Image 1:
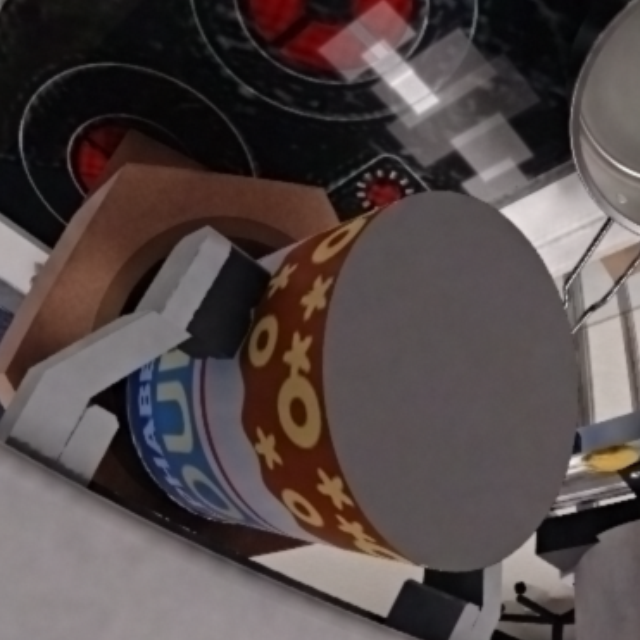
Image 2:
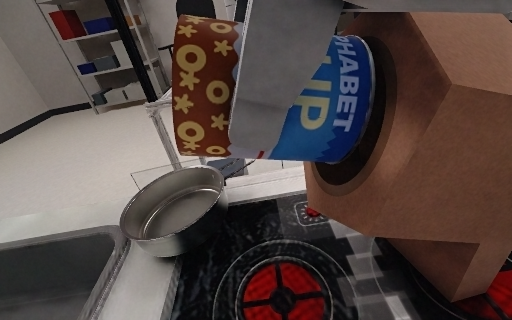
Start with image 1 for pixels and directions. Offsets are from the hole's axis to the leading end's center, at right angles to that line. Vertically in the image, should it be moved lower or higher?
Higher

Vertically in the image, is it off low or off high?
Low

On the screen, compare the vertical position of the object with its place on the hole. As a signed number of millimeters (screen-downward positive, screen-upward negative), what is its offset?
+8.7 mm

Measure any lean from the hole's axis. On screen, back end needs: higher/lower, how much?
Lower, 4°

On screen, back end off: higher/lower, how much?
Higher, 4°

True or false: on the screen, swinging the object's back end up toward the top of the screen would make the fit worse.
True
